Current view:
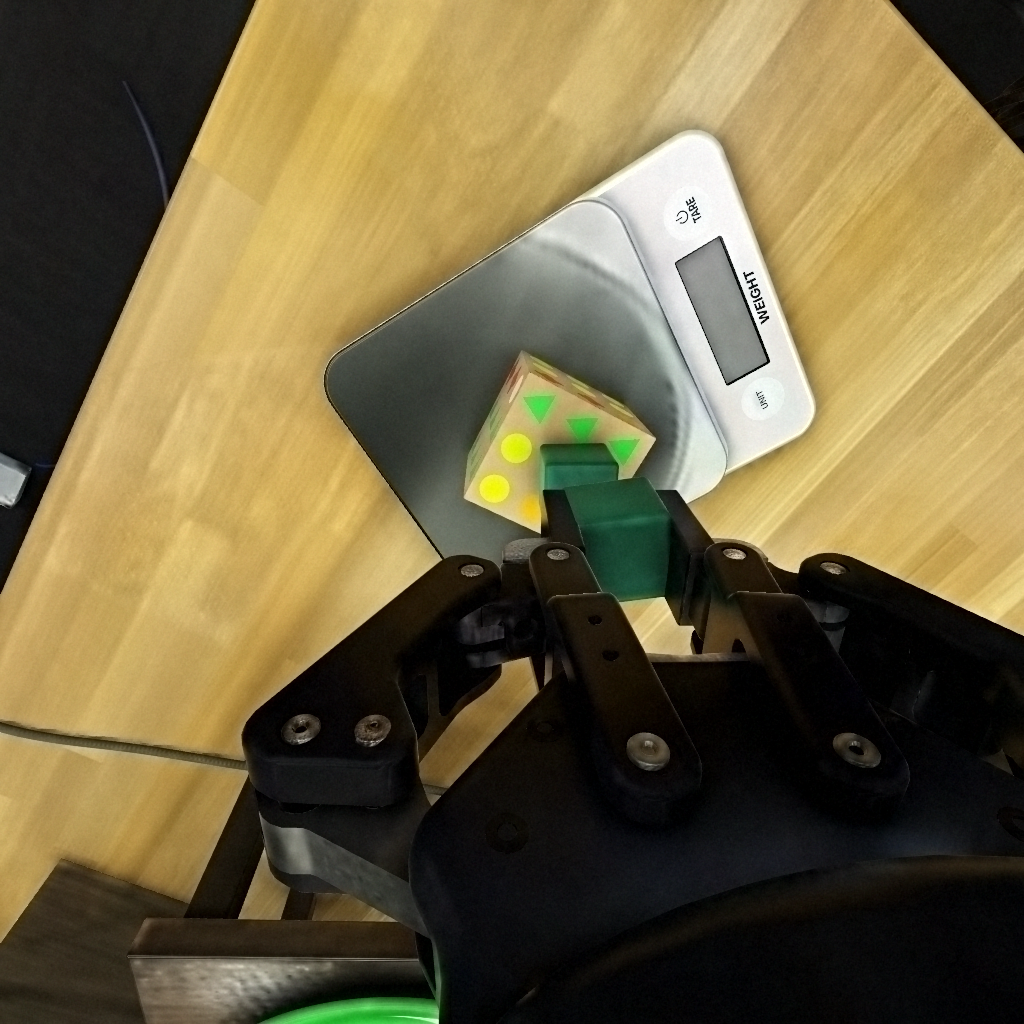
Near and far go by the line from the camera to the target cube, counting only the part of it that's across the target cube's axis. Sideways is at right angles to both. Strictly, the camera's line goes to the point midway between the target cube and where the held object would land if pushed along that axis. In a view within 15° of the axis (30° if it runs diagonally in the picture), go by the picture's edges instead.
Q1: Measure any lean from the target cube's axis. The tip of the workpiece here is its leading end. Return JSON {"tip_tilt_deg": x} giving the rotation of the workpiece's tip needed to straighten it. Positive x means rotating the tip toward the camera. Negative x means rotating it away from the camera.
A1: {"tip_tilt_deg": -2}
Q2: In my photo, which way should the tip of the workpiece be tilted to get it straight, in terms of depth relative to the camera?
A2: Away from the camera
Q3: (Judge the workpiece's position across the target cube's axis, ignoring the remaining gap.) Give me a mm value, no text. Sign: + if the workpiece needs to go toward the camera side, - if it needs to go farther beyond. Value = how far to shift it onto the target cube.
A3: -4.4
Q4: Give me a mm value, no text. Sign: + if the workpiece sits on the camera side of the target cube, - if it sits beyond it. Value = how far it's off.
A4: 4.4
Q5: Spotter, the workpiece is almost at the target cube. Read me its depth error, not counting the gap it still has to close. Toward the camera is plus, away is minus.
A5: +4.4 mm
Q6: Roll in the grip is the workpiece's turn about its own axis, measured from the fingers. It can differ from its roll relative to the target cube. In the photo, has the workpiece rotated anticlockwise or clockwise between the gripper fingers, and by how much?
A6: It has rotated 8° anticlockwise between the fingers.
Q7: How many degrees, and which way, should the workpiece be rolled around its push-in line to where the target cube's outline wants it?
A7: 8° clockwise.
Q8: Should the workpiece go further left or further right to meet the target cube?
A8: left
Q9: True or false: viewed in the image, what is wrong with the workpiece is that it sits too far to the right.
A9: True
